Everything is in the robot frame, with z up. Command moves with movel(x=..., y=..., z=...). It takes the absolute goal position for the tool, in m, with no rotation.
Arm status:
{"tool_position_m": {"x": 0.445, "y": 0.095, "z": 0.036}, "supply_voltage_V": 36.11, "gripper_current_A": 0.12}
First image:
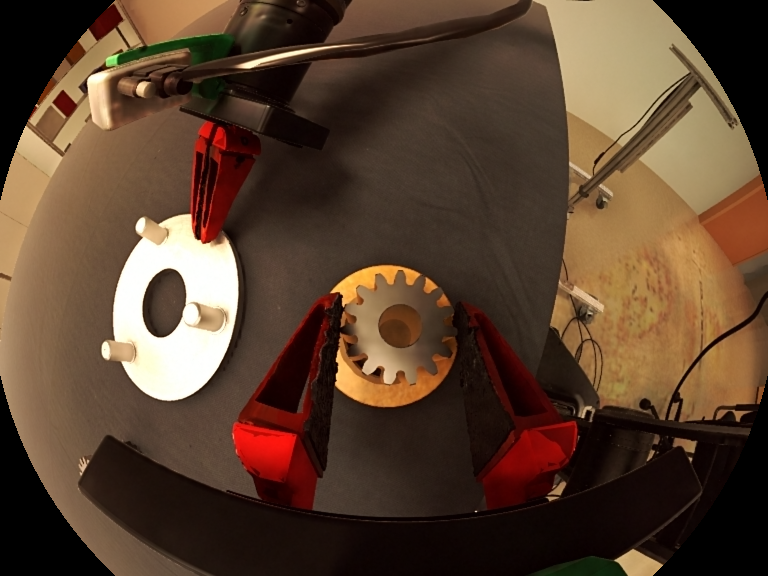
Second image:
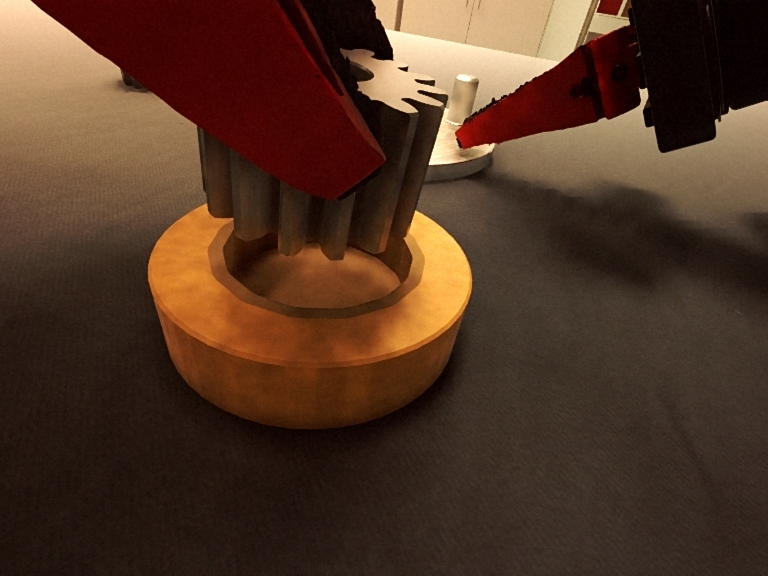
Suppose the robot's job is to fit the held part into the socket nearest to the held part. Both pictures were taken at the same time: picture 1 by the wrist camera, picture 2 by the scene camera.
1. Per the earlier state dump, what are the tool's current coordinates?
{"x": 0.445, "y": 0.095, "z": 0.036}
